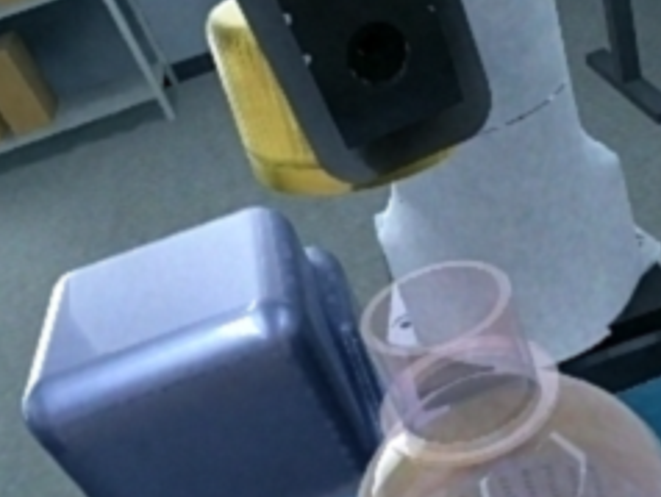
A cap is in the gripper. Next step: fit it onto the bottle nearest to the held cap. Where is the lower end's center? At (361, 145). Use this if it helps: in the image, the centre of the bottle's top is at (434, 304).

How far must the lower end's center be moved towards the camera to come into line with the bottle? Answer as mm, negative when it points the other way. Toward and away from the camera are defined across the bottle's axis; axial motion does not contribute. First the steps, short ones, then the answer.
Lower end at (361, 145), bottle at (434, 304)
Gap along the axis ≈ 26.7 mm
Pushed straight on, it lands at (420, 297)
Its miss has a component of 11.6 px farther from the camera
Scale that way ≈ 3.31 px/mm
Offset = 11.6 / 3.31 = 3.5 mm
Answer: 3.5

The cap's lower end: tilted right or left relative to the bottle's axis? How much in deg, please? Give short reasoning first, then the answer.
Lower end at (361, 145)
10 mm back along its center line: (341, 74)
If it were straight, that would be at (334, 76)
The difference has a component of 7.9 px right
At about 7.46 px/mm, that's 7.9 / 7.46 = 1.1 mm
Its tail end leans asin(1.1 / 10) = 6° that way, so its lower end points left
Answer: Left, 6 degrees

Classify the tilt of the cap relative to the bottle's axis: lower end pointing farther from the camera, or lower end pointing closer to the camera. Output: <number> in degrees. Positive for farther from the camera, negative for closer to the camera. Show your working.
Lower end at (361, 145)
10 mm back along its center line: (341, 74)
If it were straight, that would be at (334, 76)
The difference has a component of 0.4 px farther from the camera
At about 2.38 px/mm, that's 0.4 / 2.38 = 0.2 mm
Its tail end leans asin(0.2 / 10) = 1° that way, so its lower end points closer to the camera
Answer: -1
